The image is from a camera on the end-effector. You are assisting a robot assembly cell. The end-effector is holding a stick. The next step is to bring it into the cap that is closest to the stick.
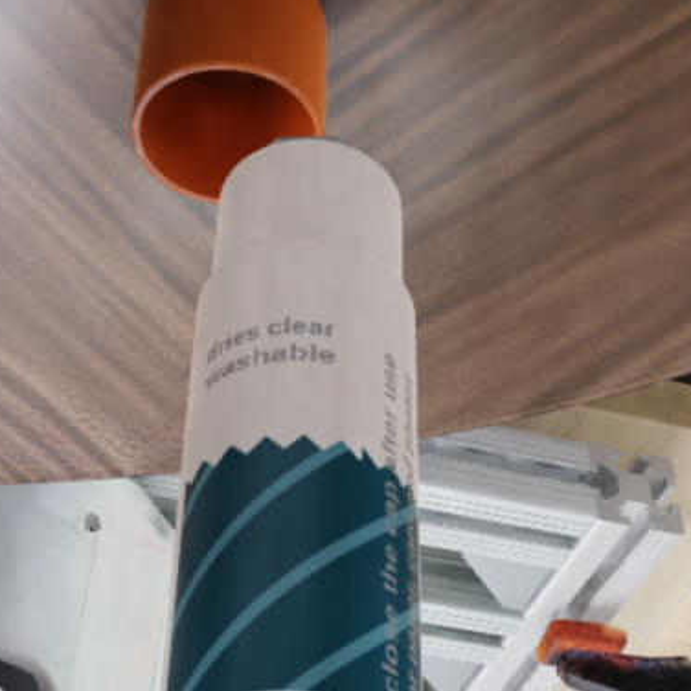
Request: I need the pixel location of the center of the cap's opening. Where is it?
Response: [228, 137]
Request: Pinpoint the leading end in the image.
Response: [311, 189]
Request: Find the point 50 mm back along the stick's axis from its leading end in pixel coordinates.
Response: [298, 493]
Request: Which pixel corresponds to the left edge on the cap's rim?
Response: [138, 131]
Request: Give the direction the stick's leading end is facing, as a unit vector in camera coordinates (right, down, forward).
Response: [0.00, -0.77, 0.64]
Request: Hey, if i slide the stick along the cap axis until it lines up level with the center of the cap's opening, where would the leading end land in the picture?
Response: [312, 123]
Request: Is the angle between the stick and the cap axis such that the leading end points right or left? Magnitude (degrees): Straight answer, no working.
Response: right, 1°
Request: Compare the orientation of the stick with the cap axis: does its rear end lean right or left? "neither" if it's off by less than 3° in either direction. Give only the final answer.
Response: neither
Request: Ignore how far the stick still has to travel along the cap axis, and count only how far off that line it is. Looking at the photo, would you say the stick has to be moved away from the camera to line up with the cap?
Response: Yes
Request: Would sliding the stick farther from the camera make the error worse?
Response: No
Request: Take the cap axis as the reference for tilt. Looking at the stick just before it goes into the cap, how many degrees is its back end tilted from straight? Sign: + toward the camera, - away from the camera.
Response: +4°
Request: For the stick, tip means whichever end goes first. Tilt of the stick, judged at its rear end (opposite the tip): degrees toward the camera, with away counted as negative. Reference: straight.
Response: 4°
